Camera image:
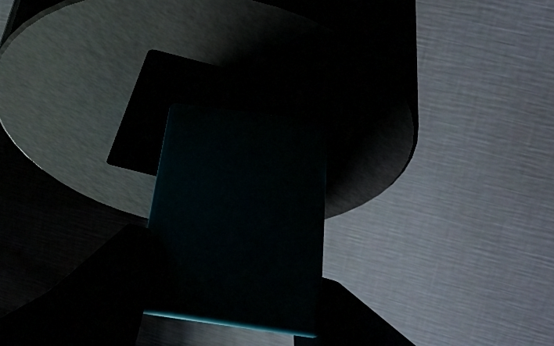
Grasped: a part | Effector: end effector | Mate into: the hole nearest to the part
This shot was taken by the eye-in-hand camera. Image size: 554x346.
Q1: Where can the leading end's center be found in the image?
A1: [241, 173]
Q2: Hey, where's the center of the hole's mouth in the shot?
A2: [198, 129]
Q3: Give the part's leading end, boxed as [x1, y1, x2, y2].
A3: [167, 99, 329, 237]
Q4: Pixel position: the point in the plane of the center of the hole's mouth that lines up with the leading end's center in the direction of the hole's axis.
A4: [243, 154]
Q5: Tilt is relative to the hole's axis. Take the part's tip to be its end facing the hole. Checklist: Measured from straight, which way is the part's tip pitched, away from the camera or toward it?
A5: The tip is pitched 3° away from the camera.
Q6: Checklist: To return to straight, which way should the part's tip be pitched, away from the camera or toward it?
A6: The tip should be pitched 3° toward the camera.
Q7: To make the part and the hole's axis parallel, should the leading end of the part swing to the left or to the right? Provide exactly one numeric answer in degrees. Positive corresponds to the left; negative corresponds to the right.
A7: 0
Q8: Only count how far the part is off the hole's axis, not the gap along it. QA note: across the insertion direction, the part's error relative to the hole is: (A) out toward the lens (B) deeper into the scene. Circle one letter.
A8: B
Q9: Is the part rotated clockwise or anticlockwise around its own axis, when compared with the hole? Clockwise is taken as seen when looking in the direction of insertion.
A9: Anticlockwise
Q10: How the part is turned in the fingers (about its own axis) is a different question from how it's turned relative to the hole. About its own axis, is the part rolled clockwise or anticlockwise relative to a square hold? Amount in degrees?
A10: 14° anticlockwise
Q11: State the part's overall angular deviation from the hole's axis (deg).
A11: 3
